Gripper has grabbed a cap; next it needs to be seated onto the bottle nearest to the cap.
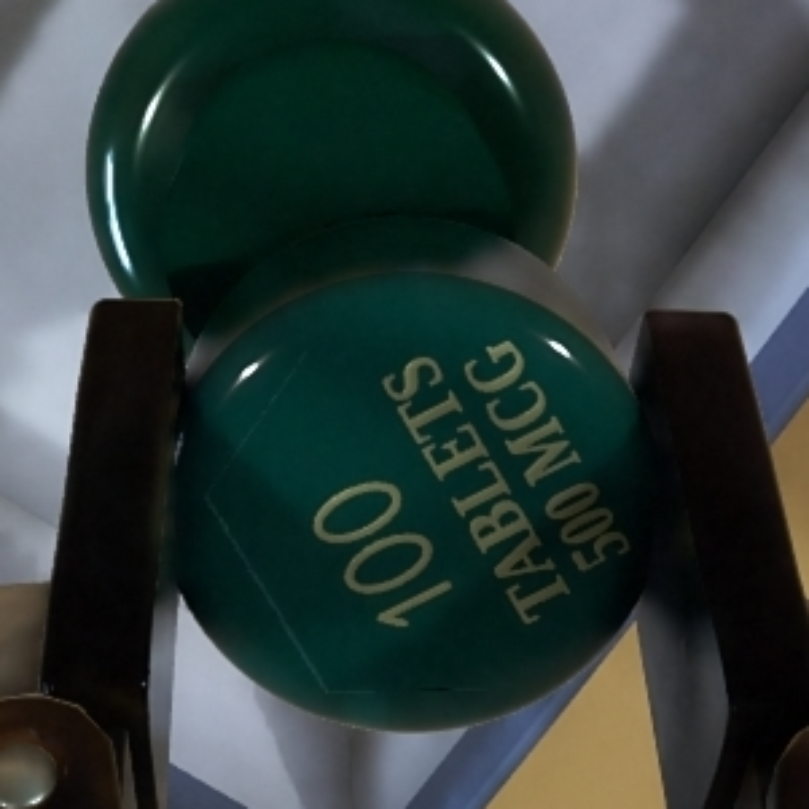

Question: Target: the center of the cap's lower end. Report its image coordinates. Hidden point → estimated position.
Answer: [400, 426]
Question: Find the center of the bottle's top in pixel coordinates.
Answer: [338, 243]
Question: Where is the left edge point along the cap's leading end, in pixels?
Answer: [180, 455]
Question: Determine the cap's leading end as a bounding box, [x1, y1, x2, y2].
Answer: [179, 214, 624, 626]
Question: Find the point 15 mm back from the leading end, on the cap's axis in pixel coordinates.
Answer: [409, 504]
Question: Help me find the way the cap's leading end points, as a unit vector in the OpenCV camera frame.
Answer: [0.04, -0.24, 0.97]
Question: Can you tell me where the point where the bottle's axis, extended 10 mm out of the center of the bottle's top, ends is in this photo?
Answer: [341, 275]
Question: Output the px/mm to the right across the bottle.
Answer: 11.4
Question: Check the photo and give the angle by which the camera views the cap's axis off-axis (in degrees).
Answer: 24.2 degrees
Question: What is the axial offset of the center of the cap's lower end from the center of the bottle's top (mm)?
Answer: 1.3 mm
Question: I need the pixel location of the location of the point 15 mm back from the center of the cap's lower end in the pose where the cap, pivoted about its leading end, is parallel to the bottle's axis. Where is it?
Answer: [412, 495]
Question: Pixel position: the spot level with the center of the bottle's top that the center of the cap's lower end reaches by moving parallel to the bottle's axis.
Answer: [399, 421]
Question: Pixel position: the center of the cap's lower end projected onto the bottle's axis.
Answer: [338, 247]
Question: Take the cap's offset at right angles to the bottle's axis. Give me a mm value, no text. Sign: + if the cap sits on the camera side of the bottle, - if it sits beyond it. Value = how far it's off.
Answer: -17.0
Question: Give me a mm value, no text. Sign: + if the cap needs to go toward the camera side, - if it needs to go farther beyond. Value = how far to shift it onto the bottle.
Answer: 17.0
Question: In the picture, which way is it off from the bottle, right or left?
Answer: right
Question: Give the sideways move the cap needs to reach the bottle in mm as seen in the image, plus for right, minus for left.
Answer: -3.0 mm
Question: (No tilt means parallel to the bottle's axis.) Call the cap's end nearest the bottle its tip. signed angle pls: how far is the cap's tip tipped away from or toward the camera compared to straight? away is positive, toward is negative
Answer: -2.8°
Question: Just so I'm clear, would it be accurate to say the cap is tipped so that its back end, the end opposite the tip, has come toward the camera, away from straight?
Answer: No
